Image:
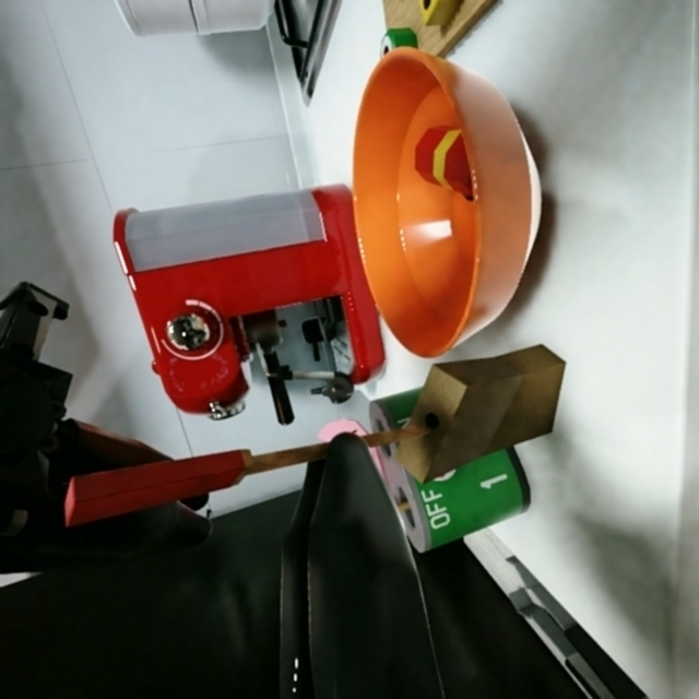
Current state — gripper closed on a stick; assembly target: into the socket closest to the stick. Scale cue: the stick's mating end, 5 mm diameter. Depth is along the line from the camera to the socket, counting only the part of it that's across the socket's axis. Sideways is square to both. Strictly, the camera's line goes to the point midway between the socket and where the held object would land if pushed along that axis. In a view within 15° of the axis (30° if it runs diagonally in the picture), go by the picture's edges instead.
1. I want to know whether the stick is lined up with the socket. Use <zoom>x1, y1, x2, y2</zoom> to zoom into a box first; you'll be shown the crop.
<zoom>370, 360, 480, 470</zoom>
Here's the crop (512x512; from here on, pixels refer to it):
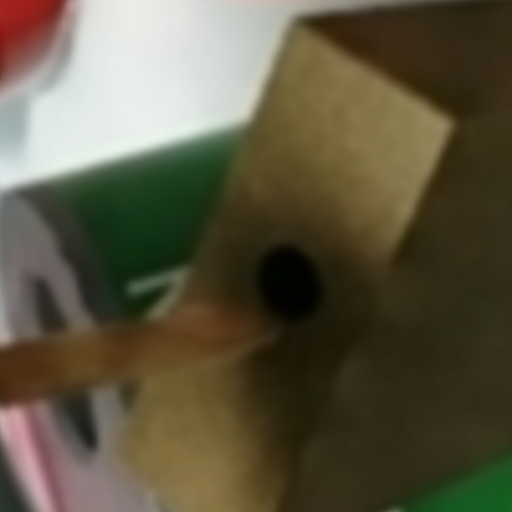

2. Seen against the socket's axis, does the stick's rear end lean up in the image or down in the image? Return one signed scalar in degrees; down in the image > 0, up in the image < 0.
-3

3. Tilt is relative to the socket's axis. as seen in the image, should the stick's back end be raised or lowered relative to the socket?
it should be lowered.

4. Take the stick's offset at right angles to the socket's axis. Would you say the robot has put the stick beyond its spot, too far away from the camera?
Yes

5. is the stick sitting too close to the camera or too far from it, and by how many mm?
too far from the camera, 2 mm

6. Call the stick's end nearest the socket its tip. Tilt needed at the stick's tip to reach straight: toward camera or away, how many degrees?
Toward, 3°

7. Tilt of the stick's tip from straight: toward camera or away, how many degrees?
Away, 3°

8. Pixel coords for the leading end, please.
(273, 321)

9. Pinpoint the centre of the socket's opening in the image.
(288, 283)

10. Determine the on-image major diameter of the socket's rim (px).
78 px

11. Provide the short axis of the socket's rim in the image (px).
60 px

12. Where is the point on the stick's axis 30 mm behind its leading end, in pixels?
(65, 363)

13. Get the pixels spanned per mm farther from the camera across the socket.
8.5

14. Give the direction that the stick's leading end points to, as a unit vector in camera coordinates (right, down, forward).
[0.72, 0.04, 0.69]

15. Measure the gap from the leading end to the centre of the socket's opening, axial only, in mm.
1 mm

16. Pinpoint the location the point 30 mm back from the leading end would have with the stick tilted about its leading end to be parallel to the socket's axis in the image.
(56, 389)

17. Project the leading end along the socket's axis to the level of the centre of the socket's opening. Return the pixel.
(282, 318)

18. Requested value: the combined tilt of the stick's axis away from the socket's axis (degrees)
5°
